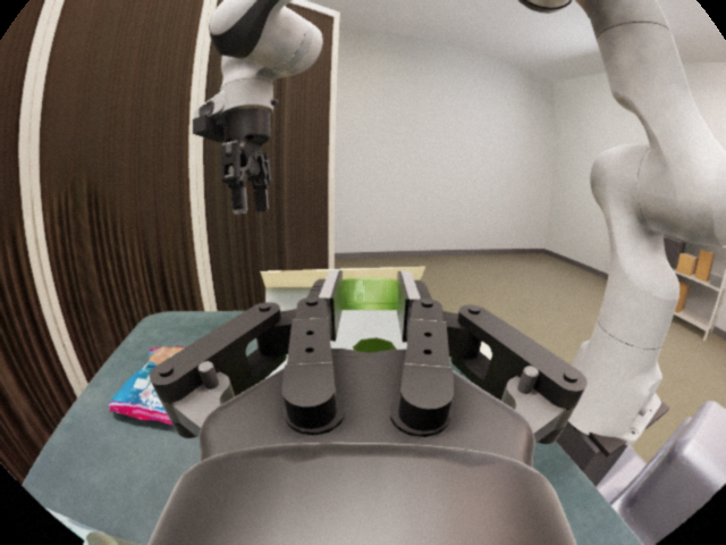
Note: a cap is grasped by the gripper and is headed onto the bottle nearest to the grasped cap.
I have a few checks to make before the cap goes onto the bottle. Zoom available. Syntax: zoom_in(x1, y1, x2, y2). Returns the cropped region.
zoom_in(300, 240, 420, 360)
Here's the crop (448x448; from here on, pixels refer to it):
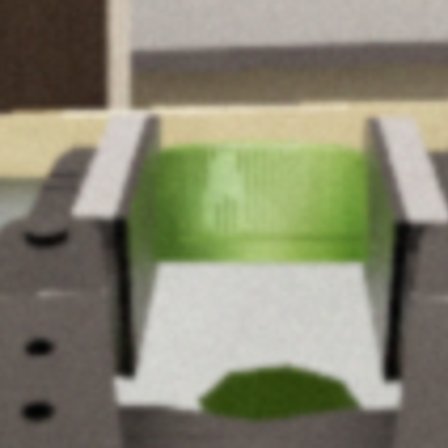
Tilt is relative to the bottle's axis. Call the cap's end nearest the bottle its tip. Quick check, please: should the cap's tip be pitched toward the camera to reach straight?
No
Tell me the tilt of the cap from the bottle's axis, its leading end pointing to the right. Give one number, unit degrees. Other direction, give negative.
1.9
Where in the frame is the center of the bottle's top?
(281, 406)
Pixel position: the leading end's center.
(260, 262)
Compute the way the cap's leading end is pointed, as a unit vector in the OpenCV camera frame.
[-0.01, 0.99, -0.11]
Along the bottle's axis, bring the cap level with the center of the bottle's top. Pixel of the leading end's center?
(255, 405)
